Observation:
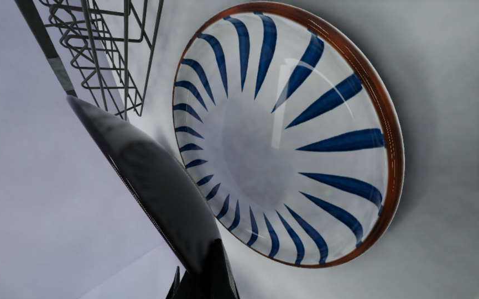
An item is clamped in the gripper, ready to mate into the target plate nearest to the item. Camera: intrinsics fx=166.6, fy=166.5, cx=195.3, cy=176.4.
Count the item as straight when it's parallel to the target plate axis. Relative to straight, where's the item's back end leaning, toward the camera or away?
It's leaning away from the camera.
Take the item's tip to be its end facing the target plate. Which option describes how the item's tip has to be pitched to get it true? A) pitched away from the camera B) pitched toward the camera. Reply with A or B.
A
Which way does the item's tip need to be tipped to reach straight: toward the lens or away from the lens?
Away from the lens, by 4°.
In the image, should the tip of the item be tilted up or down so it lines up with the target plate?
down
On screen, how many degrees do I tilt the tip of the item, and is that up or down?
8°, down
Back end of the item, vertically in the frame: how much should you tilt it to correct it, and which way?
8°, up
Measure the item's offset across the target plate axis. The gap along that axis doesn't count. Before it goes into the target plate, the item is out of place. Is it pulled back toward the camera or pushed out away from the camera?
Pushed out
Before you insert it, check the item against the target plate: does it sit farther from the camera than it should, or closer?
Farther
